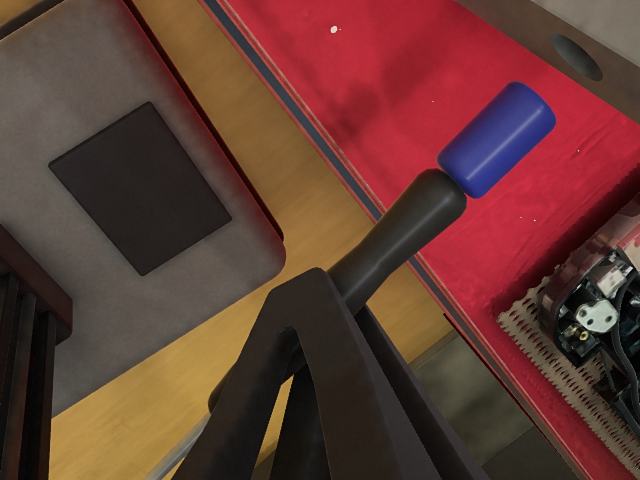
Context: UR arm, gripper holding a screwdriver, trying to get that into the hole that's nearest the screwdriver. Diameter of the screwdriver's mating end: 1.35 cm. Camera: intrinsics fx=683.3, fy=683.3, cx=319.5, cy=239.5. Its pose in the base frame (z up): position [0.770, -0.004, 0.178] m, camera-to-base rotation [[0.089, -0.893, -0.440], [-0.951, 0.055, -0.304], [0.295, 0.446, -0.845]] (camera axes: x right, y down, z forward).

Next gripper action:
Move the screwdriver 3.8 mm further from the camera. Then push it straight in.
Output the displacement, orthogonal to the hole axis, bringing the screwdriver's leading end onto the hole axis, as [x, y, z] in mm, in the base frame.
[-1.3, -1.5, -3.2]
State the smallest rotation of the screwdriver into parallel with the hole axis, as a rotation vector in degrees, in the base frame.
[0, 0, 1]
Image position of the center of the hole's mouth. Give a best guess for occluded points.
(576, 57)
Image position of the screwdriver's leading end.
(536, 99)
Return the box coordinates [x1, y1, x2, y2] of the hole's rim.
[550, 33, 603, 81]
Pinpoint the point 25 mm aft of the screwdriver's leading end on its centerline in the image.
(450, 185)
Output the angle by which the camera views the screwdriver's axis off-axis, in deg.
78
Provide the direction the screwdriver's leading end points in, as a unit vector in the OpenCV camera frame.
[0.69, -0.71, -0.14]
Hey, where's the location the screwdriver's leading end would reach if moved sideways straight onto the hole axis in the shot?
(532, 101)
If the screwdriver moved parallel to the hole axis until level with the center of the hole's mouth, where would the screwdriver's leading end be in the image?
(580, 54)
